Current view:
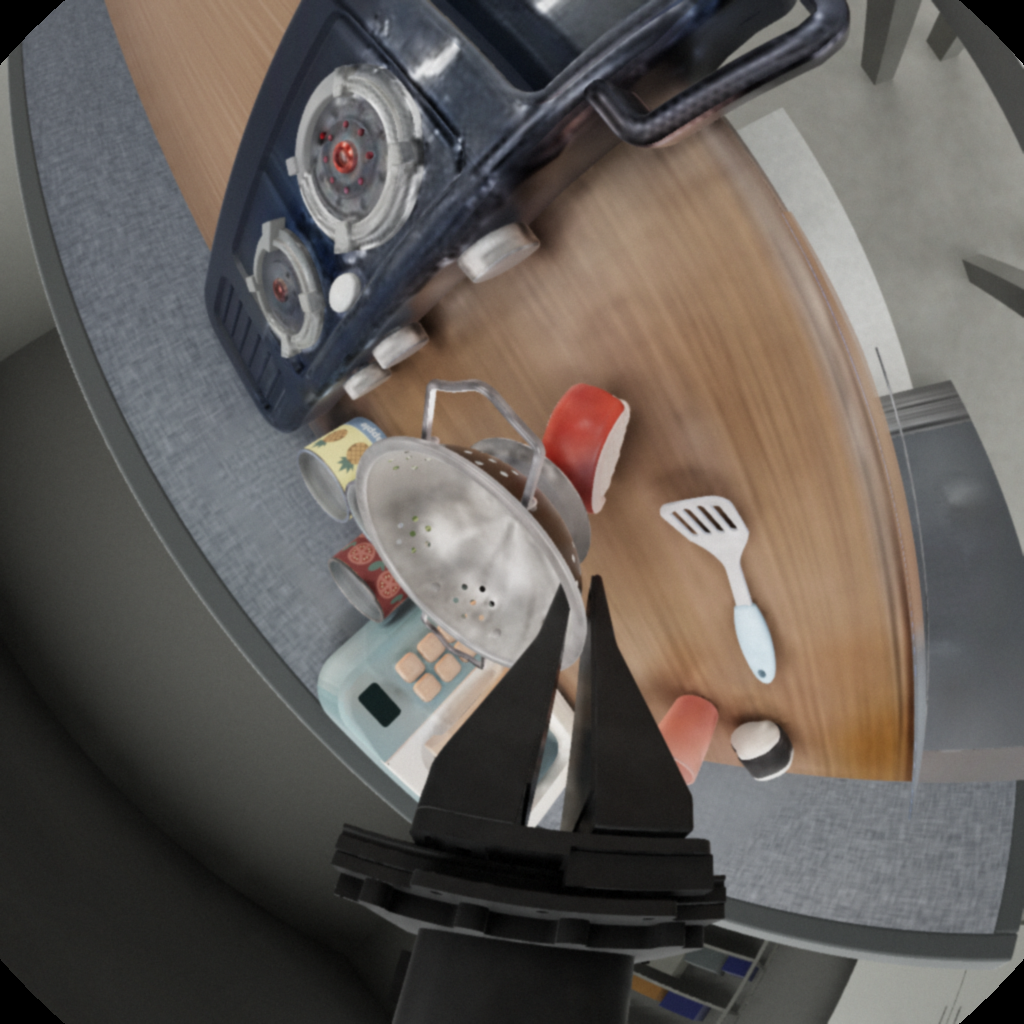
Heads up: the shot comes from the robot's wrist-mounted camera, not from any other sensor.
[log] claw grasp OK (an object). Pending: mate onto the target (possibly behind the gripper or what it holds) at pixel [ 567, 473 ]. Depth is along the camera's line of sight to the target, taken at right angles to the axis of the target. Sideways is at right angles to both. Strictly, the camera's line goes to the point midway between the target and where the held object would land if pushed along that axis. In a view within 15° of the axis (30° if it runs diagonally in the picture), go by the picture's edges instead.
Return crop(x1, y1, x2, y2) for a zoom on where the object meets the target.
crop(420, 400, 630, 610)
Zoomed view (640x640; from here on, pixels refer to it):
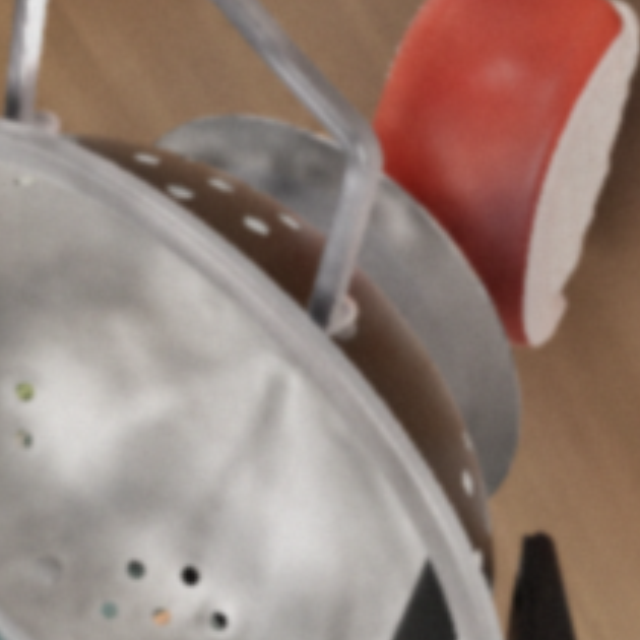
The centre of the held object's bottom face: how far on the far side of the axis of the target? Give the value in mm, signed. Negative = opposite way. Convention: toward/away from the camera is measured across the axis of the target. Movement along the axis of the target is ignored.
+4.6
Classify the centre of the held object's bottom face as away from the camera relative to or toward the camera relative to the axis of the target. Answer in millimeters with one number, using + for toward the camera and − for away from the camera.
-4.6
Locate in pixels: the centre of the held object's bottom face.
(309, 332)
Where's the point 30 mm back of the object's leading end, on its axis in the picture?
(155, 479)
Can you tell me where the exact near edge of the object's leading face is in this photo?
(432, 212)
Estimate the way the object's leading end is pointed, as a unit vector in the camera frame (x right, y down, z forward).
[0.59, -0.55, 0.59]
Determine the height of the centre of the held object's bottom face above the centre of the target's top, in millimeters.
26.0 mm
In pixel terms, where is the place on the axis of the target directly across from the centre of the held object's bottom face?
(339, 330)
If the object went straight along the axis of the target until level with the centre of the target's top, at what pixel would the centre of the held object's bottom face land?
(420, 227)
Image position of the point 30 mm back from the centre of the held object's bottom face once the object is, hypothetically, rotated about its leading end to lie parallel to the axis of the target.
(154, 478)
